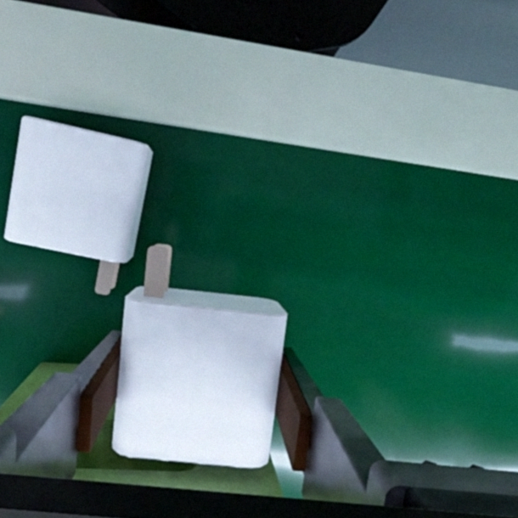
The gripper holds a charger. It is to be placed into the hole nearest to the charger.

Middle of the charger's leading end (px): [191, 440]
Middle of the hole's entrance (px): [125, 442]
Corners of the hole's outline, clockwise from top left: [61, 417], [199, 423], [201, 472], [32, 467]
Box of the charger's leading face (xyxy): [113, 416, 268, 469]
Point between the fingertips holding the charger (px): [200, 361]
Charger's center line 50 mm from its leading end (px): [207, 297]
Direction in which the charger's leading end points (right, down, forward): [-0.11, 0.99, 0.09]
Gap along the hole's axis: 3.0 mm
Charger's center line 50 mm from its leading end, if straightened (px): [203, 298]
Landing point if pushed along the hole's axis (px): [191, 448]
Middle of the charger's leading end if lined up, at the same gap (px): [125, 434]

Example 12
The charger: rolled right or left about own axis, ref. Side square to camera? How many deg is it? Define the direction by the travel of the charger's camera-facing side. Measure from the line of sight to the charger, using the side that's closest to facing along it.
Right, 1 deg

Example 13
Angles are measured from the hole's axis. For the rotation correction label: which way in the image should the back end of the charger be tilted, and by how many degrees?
Left, 2°

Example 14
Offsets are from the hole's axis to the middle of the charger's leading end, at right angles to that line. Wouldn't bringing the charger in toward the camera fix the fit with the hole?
No

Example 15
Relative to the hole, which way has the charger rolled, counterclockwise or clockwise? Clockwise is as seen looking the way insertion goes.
Clockwise

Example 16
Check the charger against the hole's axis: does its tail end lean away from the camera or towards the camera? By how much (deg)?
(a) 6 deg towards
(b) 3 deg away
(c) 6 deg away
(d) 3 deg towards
b

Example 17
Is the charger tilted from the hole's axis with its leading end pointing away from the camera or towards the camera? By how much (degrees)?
Towards, 3 deg
